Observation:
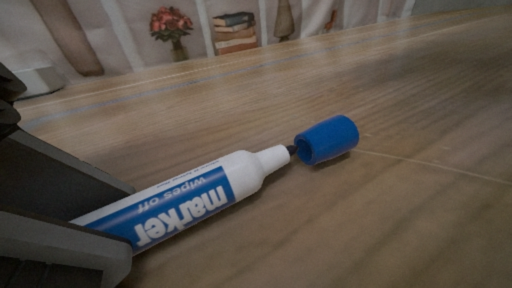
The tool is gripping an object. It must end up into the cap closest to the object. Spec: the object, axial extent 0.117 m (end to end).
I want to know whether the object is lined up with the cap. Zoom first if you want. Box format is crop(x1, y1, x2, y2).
crop(230, 110, 330, 210)
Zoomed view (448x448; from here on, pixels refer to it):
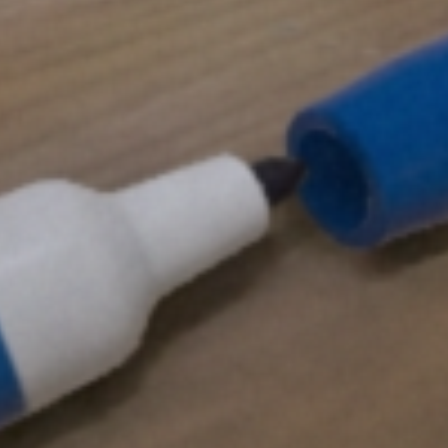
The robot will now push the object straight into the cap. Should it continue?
Not yet. Move the object 2 mm down in the image and 2 mm closer to the camera. Then guide it straight in.
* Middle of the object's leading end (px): [310, 164]
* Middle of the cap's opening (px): [330, 180]
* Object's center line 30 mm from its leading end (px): [46, 288]
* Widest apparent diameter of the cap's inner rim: 108 px
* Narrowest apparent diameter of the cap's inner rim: 57 px
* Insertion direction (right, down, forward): [0.88, -0.35, 0.31]
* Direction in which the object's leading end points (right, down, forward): [0.87, -0.37, 0.32]
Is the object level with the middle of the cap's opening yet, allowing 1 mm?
Yes
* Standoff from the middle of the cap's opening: 0 mm
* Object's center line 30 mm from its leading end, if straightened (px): [43, 281]
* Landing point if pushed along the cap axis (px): [311, 164]
